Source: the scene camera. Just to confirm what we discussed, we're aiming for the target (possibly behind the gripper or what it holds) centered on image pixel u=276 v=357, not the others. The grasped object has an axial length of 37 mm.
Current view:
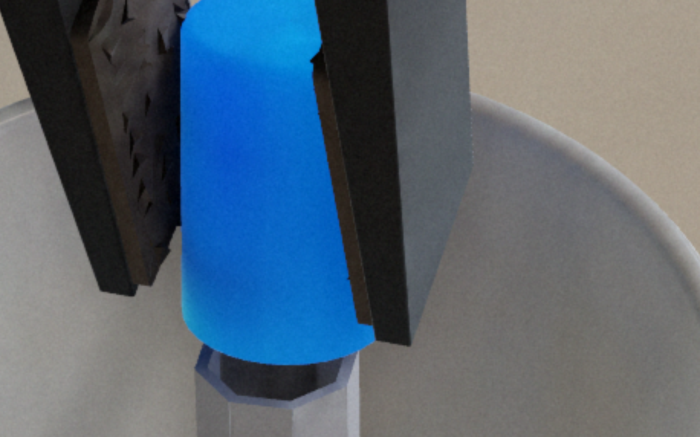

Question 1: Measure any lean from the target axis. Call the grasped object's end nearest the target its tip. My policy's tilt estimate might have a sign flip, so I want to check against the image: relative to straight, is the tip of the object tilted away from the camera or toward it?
The tip is tilted toward the camera.
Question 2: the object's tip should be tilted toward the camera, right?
no
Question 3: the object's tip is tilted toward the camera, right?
yes
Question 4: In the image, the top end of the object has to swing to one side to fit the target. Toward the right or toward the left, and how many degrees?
Toward the left, 2°
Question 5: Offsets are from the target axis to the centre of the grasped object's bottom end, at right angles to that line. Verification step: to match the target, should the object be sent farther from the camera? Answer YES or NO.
NO
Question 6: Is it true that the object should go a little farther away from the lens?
No
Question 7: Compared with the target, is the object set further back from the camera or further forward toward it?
Further back
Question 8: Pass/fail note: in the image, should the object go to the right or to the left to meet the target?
To the left
